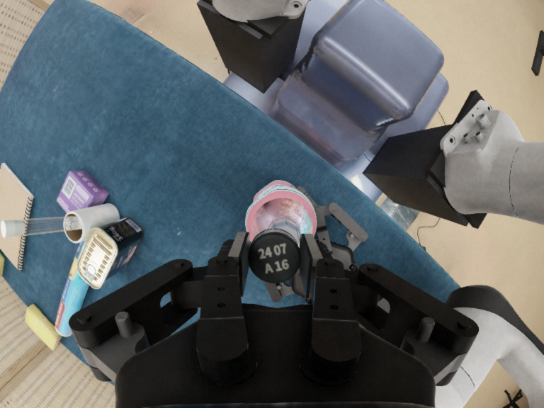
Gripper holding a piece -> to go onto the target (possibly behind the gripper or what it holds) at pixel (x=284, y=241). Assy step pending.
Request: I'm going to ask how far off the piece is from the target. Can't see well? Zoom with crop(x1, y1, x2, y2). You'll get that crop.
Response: crop(230, 190, 330, 290)
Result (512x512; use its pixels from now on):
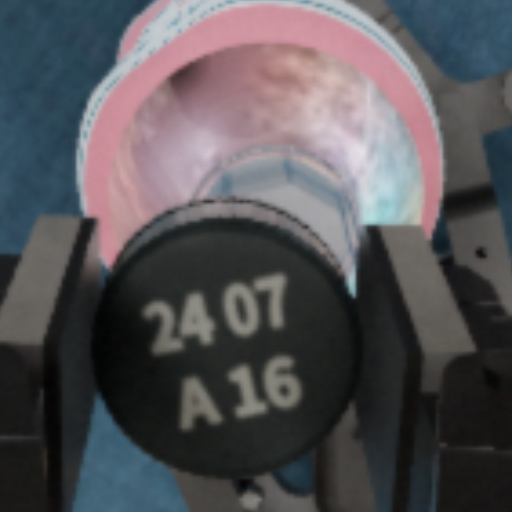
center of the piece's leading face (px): (226, 320)
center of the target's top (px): (278, 263)
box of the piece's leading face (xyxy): [99, 194, 352, 441]
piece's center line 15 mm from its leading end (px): (227, 347)
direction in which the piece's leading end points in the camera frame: [0.00, -0.02, 1.00]
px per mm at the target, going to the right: 7.1
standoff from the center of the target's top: 24.3 mm
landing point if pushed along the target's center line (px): (222, 264)
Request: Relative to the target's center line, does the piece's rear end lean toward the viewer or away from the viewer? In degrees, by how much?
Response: toward, 7 deg
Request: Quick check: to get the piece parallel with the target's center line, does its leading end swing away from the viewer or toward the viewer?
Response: toward
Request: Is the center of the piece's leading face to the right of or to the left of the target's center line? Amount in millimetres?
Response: left, 7.8 mm
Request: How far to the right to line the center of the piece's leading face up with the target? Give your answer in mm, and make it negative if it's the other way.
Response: 7.8
